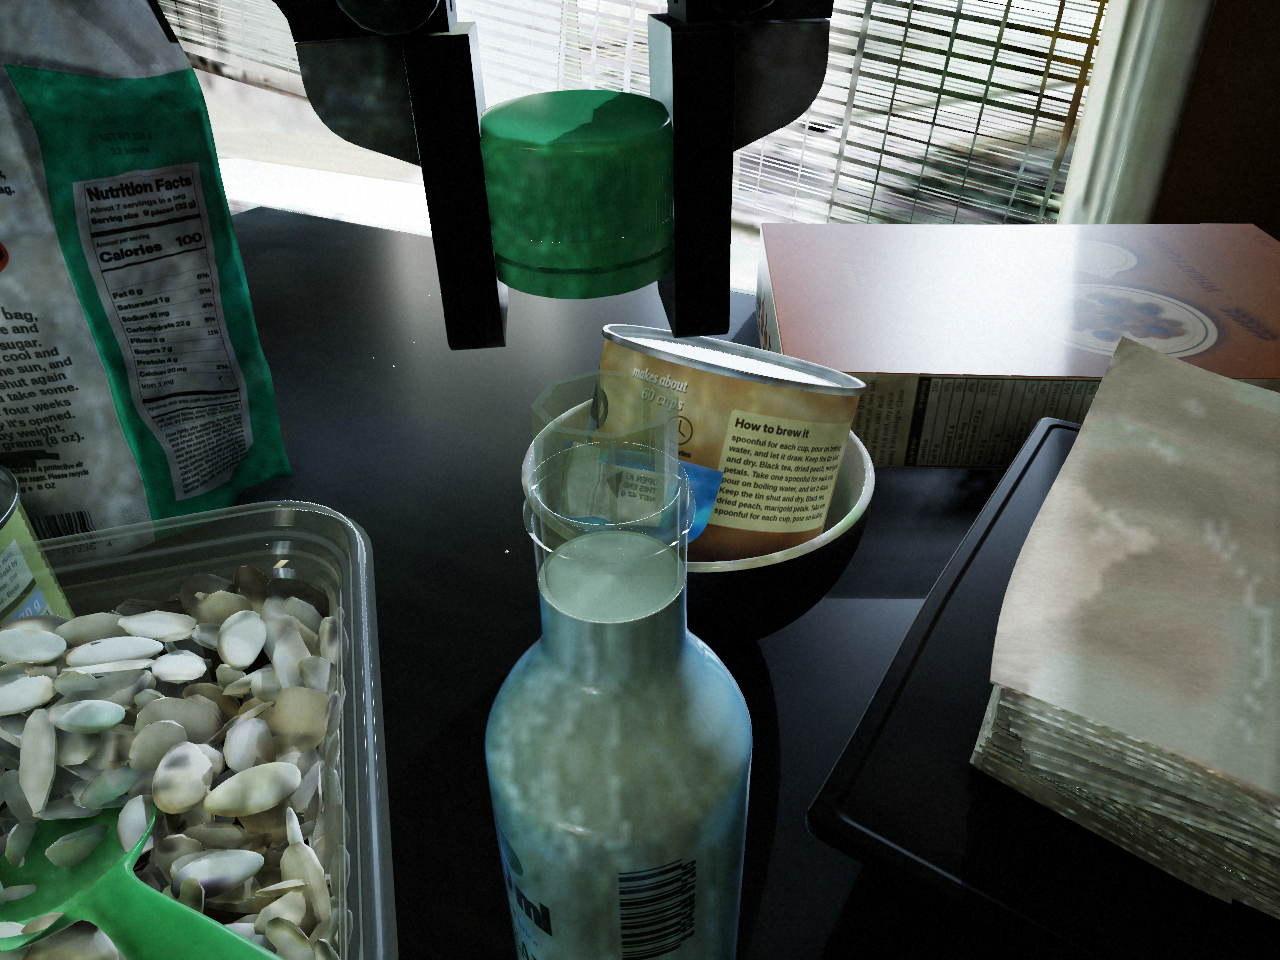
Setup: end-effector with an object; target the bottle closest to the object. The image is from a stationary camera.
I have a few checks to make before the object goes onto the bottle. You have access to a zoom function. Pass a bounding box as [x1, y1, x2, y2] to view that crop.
[290, 20, 800, 530]
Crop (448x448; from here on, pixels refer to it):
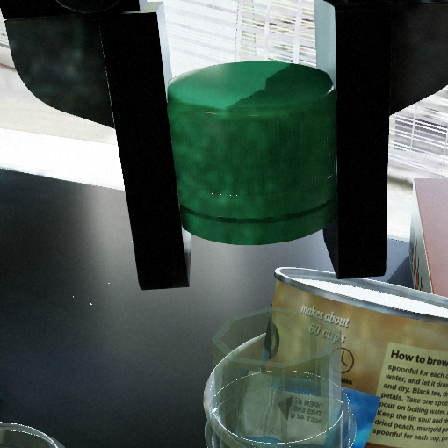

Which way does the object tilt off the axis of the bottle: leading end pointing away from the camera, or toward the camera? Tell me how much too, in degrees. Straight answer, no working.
5 degrees away

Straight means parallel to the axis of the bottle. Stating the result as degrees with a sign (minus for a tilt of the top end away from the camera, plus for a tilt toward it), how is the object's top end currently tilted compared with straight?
+5°

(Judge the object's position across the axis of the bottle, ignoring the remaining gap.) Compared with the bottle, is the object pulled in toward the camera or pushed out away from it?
Pushed out

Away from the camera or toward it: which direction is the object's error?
Away from the camera.

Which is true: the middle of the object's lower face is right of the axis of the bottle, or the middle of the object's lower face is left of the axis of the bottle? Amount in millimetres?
2.1 mm left

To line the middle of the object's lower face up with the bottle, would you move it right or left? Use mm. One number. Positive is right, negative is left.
2.1

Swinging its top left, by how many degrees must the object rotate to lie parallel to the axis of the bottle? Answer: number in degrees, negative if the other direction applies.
-1
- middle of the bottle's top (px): x=276, y=335
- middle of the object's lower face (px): x=257, y=208
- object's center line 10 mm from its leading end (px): x=253, y=143
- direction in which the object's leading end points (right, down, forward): [0.02, 0.79, 0.61]
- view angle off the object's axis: 66 degrees

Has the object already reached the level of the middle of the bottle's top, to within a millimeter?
no
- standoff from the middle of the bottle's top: 19.1 mm
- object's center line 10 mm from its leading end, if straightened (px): x=254, y=141
